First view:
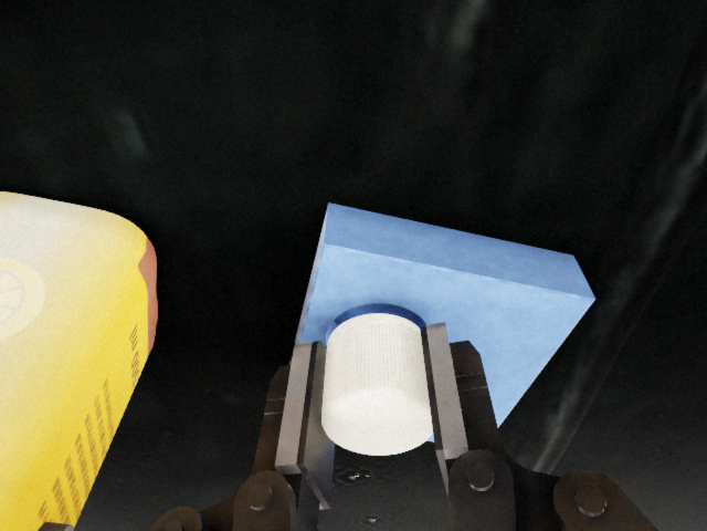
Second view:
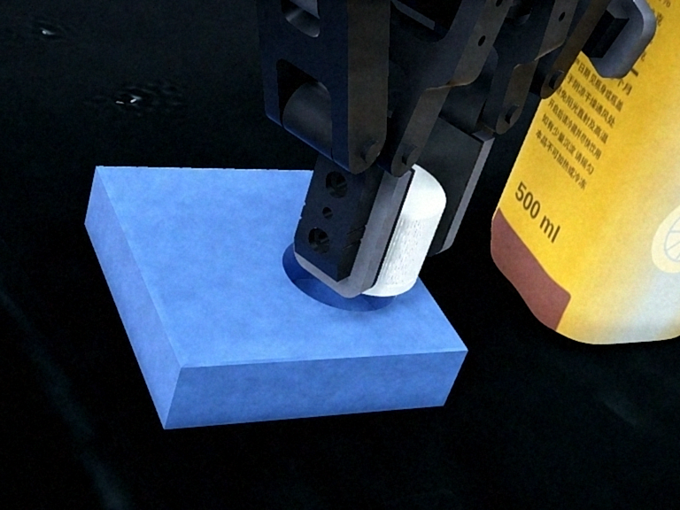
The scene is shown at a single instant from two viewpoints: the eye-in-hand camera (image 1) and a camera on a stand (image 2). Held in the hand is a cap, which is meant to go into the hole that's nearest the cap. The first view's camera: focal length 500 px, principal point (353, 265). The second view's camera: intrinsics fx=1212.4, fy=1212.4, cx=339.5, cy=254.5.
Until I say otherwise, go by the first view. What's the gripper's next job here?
Shift the cap 5.8 mm away from the viewer. Then guide it straight in.
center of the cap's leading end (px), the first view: (377, 348)
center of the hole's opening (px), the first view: (378, 341)
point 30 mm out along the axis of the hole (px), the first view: (379, 427)
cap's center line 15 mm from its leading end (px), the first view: (378, 392)
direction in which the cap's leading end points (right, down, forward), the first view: [0.02, -0.63, 0.77]
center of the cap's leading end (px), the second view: (363, 261)
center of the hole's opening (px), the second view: (340, 272)
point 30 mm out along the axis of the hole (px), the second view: (373, 179)
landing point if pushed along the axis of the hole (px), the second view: (354, 285)
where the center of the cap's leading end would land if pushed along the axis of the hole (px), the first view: (377, 328)
